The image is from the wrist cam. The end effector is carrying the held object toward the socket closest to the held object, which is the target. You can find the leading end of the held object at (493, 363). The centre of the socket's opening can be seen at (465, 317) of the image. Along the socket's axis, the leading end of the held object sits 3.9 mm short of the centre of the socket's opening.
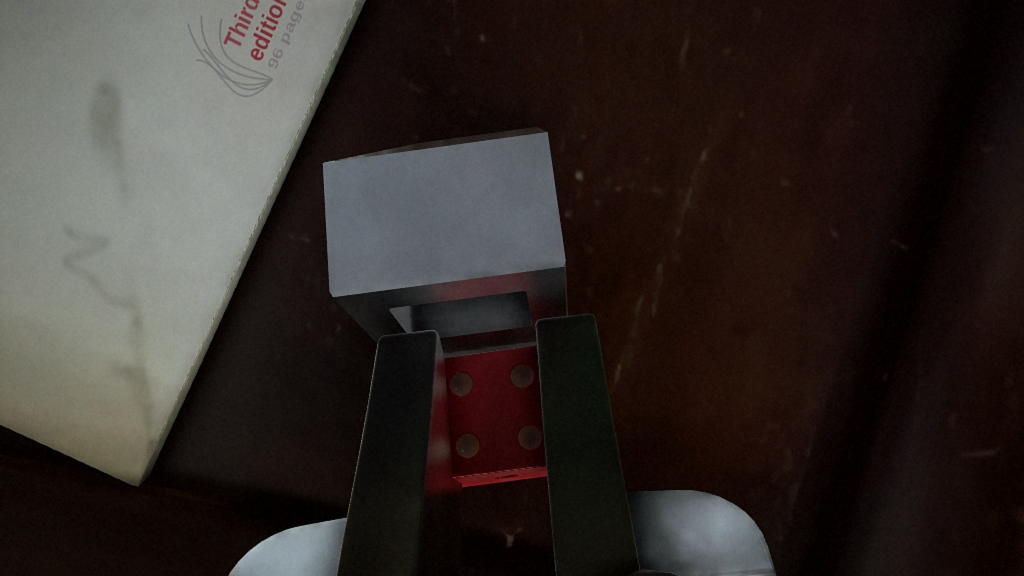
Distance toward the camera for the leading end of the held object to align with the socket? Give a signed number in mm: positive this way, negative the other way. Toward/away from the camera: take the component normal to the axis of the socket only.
9.2
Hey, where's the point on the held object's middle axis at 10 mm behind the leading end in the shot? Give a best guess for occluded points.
(502, 439)
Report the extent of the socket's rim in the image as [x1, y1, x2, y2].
[387, 290, 533, 341]
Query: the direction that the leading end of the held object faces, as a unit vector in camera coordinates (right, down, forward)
[-0.12, -0.95, 0.30]
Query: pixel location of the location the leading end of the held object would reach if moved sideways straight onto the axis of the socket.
(468, 348)
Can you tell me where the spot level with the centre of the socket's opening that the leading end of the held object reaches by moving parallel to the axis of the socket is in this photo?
(490, 334)
